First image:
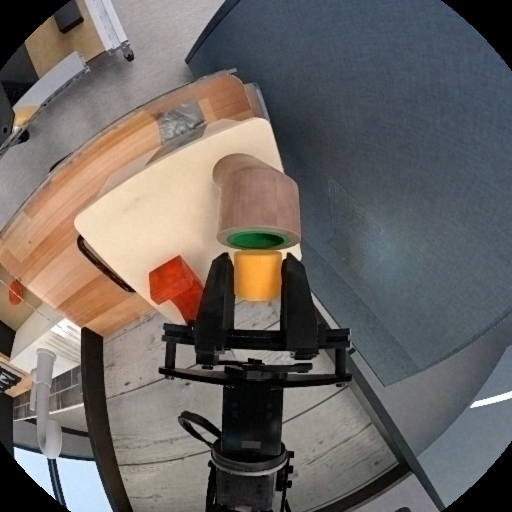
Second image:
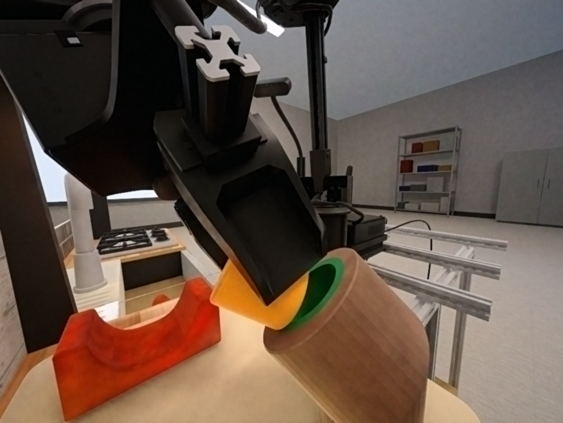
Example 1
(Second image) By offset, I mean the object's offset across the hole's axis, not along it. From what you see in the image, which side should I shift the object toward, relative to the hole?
The right

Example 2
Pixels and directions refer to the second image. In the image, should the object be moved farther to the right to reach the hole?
Yes

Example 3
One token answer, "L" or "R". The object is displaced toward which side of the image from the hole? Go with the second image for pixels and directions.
L

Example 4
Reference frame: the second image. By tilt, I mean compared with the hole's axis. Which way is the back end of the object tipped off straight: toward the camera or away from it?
The back end is tipped toward the camera.

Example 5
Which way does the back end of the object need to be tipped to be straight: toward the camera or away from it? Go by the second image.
The back end needs to be tipped away from the camera.

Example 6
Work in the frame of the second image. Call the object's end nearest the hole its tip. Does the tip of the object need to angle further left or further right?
Further left
